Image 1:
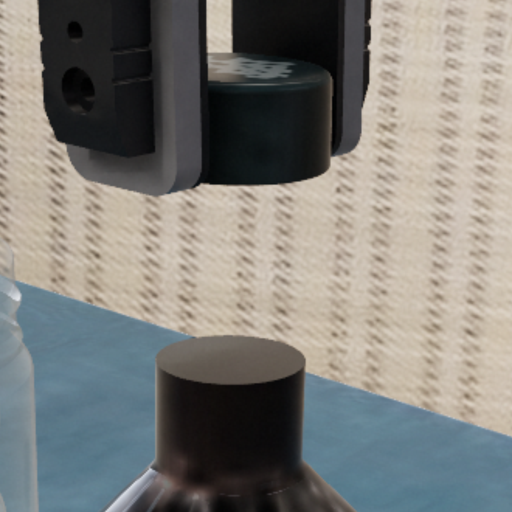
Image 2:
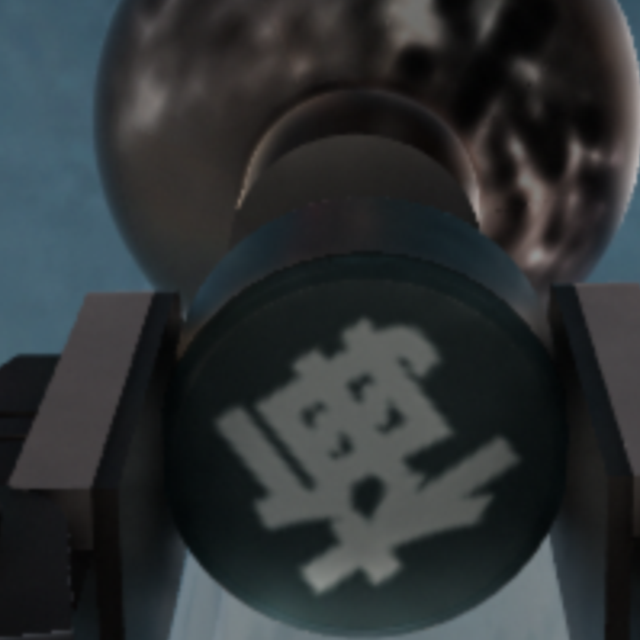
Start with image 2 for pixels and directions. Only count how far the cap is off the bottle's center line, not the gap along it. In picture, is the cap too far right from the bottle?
Yes
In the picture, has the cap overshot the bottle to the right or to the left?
It has overshot to the right.
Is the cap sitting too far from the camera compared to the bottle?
No
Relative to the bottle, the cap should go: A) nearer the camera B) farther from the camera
B
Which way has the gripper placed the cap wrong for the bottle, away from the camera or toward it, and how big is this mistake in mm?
Toward the camera, 1.6 mm.
